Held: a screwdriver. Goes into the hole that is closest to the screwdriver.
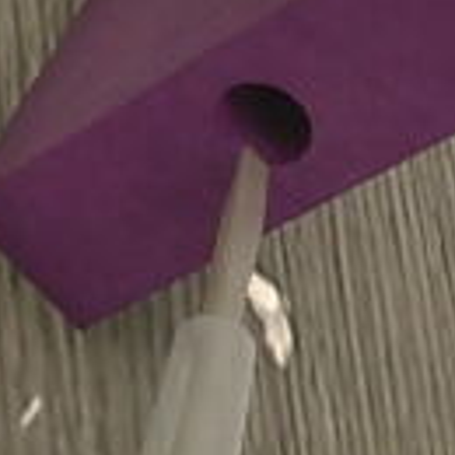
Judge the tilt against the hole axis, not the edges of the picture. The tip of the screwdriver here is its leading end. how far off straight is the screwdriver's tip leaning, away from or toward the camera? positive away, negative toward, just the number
+5°
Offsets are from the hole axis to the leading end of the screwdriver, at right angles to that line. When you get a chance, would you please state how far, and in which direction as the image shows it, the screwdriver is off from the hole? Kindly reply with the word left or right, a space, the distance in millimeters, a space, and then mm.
right 0.8 mm
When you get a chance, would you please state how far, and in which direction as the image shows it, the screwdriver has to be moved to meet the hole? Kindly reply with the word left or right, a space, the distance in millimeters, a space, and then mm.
left 0.8 mm
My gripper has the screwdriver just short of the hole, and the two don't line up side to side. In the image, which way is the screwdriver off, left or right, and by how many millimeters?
Right, 0.8 mm
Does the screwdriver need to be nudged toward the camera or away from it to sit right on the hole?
Toward it
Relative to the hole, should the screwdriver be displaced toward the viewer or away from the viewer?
Toward the viewer
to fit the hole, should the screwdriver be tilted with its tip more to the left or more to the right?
right
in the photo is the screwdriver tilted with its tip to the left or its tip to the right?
left
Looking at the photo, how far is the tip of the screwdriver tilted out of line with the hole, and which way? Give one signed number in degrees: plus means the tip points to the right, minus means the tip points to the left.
-9°
